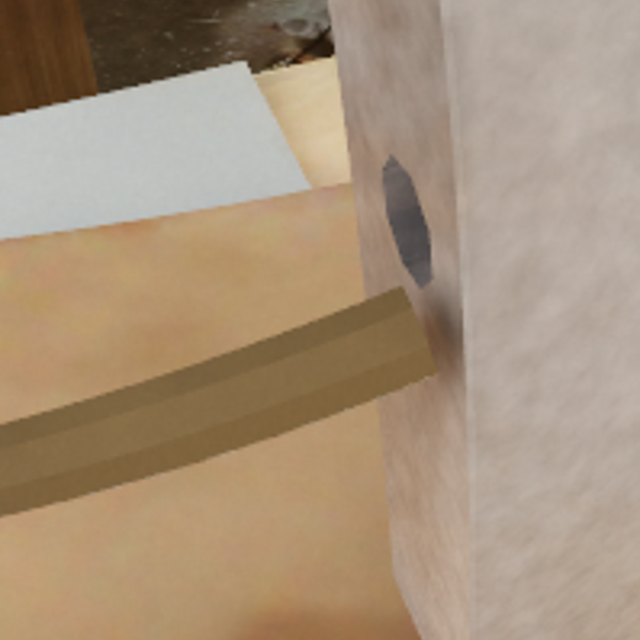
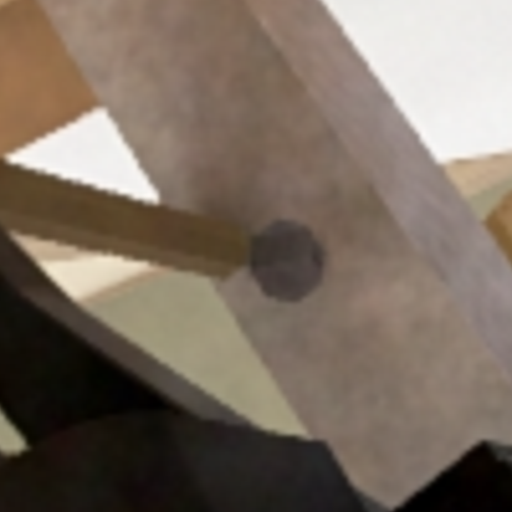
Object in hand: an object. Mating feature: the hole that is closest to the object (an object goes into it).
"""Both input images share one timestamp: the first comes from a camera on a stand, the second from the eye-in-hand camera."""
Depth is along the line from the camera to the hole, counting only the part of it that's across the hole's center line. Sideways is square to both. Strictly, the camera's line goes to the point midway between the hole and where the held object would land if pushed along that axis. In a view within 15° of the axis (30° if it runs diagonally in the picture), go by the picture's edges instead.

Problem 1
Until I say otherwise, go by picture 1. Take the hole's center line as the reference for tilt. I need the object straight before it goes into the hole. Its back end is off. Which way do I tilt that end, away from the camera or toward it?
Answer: Toward the camera.
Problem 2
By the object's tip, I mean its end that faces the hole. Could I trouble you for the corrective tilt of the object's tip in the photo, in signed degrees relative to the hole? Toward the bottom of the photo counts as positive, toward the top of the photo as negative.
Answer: +6°
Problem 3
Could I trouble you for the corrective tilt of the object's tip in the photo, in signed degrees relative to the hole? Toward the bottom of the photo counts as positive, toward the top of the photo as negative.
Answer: +6°
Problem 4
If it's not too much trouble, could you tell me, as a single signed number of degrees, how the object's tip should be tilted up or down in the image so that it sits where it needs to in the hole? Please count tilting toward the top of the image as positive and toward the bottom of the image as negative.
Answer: -6°
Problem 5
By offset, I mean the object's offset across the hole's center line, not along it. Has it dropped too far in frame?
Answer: Yes
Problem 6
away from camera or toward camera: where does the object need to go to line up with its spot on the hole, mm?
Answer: away from camera, 1.5 mm
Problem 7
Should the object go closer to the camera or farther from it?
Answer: Farther
